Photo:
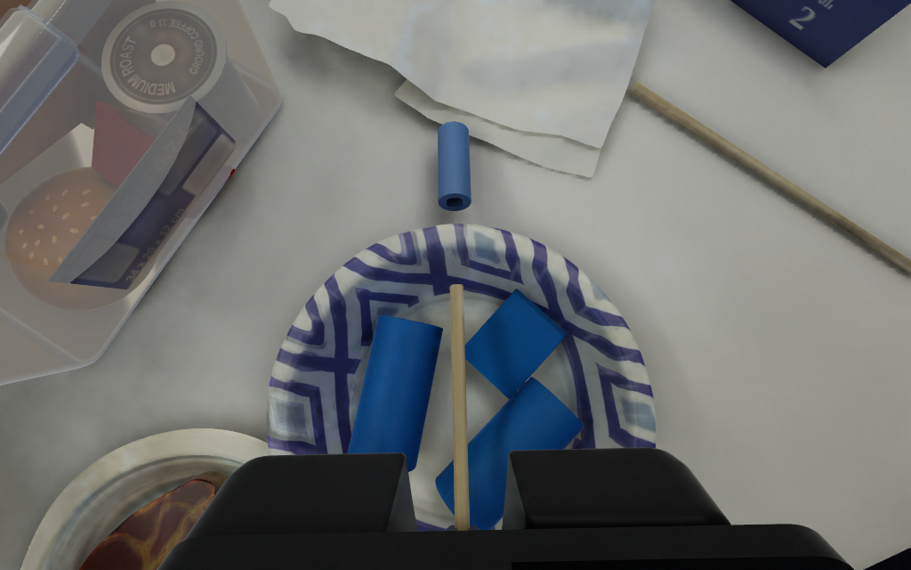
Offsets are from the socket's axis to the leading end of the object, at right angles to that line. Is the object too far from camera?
No
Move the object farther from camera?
Yes
